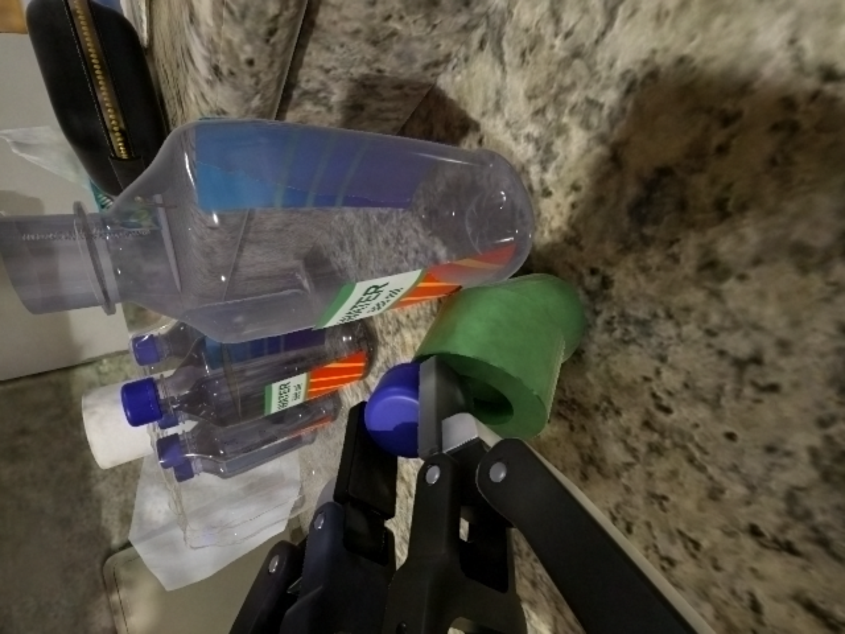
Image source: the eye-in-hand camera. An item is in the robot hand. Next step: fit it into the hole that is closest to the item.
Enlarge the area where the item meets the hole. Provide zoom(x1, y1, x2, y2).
zoom(340, 270, 580, 510)
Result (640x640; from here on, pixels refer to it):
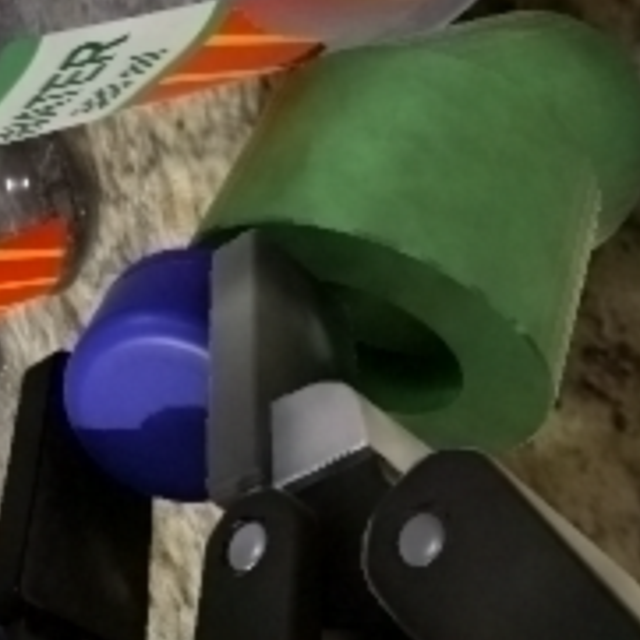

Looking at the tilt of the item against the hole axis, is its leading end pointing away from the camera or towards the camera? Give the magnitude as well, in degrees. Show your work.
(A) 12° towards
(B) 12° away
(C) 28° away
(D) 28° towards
If it were straight, the item would be seen about 64° from end-on
It's seen about 36° from end-on
Its back end leans 64 - 36 = 28° towards the camera, so its leading end points away from the camera
Final answer: C

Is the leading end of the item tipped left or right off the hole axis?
left

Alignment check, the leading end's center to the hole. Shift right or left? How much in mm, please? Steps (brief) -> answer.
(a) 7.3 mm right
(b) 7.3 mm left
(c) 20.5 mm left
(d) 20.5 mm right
Leading end at (202, 340), hole at (352, 349)
Gap along the axis ≈ 9.5 mm
Pushed straight in, it lands at (228, 288)
Its miss has a component of 138.1 px left
Scale that way ≈ 6.75 px/mm
Offset = 138.1 / 6.75 = 20.5 mm
Final answer: d

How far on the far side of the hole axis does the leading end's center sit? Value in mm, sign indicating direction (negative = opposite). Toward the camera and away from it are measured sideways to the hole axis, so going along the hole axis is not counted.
-0.6

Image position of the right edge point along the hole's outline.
(456, 399)

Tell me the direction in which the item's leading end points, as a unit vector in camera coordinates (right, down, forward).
[0.23, -0.36, 0.91]

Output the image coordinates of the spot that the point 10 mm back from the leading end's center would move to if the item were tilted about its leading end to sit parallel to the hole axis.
(172, 399)
